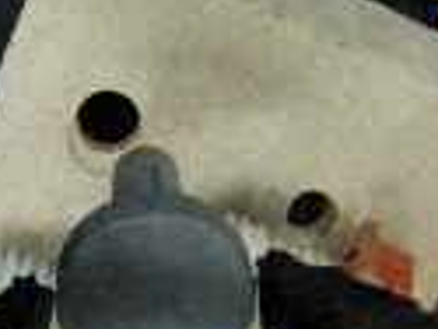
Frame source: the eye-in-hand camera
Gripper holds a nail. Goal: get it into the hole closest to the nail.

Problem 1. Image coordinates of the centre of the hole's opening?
[107, 122]

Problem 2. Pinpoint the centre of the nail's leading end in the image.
[145, 175]

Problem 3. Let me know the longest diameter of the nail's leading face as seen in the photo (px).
66

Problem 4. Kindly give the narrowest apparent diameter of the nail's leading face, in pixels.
61

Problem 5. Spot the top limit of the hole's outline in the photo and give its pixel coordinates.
[107, 89]

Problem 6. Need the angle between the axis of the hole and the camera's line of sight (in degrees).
10.3

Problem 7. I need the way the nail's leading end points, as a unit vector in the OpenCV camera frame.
[0.02, -0.31, 0.95]

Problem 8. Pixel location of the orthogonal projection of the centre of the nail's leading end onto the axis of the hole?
[105, 141]

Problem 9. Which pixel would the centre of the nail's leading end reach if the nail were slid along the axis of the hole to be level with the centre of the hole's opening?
[143, 152]

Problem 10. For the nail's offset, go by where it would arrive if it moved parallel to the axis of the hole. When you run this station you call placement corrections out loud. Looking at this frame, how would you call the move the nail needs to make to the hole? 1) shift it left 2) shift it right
1

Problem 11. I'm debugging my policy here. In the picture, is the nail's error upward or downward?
Downward

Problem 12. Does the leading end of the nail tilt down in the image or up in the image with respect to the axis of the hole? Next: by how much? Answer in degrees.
9.2° up

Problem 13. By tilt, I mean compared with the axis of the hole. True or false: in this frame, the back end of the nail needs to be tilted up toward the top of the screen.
True

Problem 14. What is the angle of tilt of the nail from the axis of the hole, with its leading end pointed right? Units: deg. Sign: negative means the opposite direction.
-0.7
